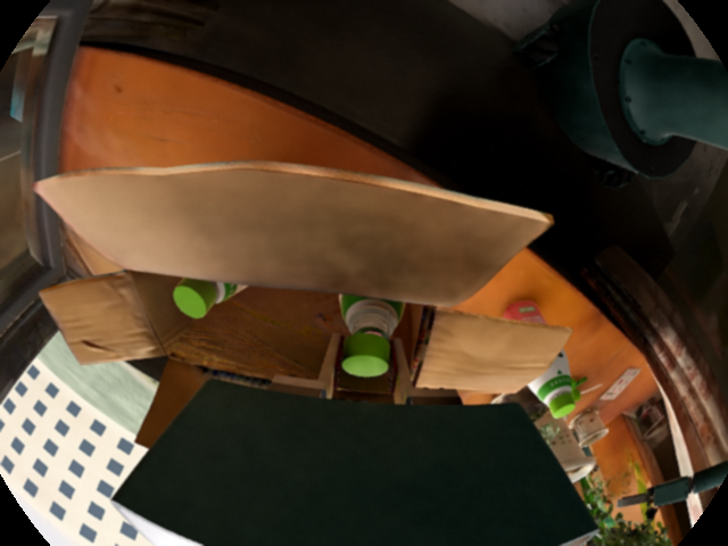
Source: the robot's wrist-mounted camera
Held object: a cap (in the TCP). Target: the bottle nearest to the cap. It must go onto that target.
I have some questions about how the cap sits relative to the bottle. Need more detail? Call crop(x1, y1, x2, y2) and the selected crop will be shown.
crop(310, 300, 430, 420)
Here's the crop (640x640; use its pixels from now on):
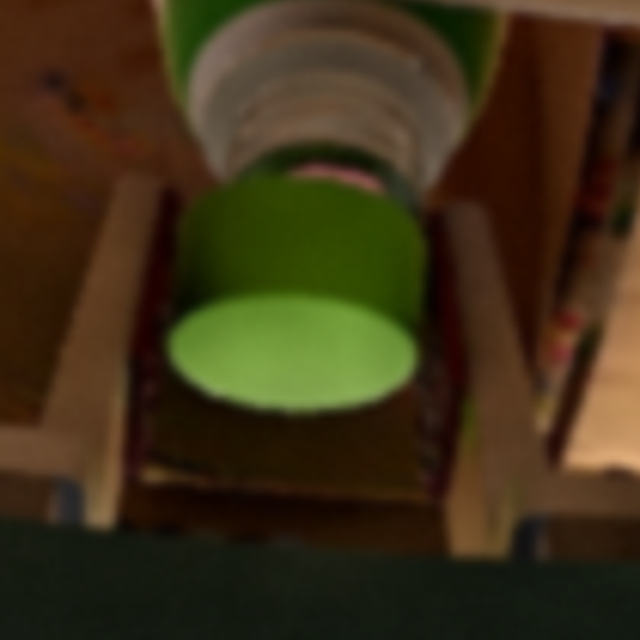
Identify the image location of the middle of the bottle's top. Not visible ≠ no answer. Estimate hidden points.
(322, 214)
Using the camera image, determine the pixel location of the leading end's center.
(298, 244)
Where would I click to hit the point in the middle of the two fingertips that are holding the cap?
(297, 251)
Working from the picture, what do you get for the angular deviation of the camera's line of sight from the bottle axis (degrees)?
45
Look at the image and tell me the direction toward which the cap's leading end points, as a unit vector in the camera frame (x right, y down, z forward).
[0.05, -0.68, 0.73]
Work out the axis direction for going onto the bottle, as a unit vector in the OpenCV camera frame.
[0.05, -0.52, 0.85]
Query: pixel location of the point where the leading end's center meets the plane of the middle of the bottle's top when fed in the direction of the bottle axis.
(300, 214)
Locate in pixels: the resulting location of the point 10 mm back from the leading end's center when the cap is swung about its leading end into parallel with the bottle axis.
(295, 303)
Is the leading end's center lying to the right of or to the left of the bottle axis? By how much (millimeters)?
2.7 mm left
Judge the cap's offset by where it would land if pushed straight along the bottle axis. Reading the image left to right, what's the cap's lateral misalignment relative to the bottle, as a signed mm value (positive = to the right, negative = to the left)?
-2.7 mm
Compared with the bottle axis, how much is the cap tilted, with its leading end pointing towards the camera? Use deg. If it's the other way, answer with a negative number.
11
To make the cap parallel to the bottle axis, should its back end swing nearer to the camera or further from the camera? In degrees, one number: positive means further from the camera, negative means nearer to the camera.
-11
